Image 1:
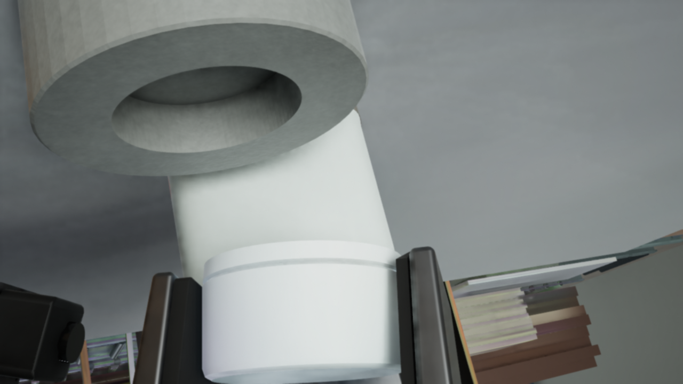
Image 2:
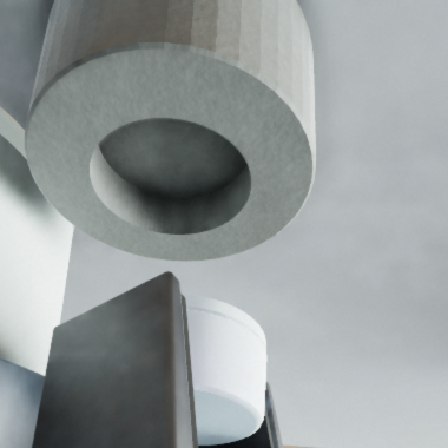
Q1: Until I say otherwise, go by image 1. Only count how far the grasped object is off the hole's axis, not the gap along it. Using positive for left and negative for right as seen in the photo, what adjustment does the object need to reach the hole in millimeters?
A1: +12.3 mm
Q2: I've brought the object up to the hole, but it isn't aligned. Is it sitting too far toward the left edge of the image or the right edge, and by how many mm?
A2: The right edge, 12.3 mm
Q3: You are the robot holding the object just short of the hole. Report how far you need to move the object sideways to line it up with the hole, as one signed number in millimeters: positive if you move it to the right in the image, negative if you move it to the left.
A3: -12.3 mm
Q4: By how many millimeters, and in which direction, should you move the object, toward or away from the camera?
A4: 3.4 mm away from the camera
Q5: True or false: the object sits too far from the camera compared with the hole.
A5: False
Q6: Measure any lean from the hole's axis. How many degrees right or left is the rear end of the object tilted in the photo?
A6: 10° left.
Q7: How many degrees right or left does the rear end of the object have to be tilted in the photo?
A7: 10° right.
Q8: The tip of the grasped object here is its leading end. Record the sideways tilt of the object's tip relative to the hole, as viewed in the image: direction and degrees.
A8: Right, 10°
